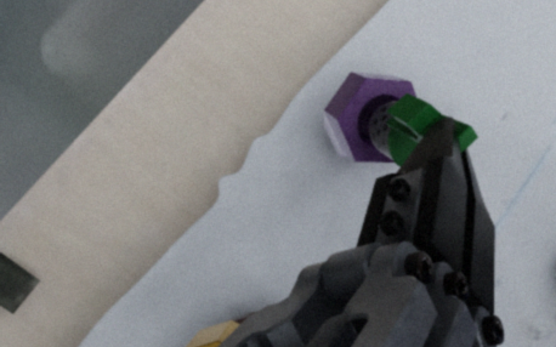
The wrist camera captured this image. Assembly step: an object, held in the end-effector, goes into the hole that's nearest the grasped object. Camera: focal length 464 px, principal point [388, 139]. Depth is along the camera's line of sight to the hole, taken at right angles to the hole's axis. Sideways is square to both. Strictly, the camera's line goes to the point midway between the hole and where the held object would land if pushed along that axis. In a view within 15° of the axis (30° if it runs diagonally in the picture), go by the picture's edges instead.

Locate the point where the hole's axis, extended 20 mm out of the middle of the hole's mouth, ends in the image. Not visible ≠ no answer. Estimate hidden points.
[403, 133]
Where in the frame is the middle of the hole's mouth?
[384, 122]
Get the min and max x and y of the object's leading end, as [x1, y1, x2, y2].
[367, 101, 411, 147]
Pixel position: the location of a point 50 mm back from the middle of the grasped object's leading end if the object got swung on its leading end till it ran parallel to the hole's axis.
[449, 159]
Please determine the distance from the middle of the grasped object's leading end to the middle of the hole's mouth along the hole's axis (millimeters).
2.1 mm
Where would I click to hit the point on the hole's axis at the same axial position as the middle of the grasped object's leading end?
[385, 123]
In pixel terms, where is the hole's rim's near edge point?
[361, 109]
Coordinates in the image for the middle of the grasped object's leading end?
[389, 125]
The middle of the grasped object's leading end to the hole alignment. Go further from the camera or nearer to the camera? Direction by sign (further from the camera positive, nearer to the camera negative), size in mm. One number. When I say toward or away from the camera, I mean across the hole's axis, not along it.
-2.1
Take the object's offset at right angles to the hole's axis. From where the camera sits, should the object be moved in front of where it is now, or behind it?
in front
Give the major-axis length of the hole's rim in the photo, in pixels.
57 px
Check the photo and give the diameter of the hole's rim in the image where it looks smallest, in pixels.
50 px
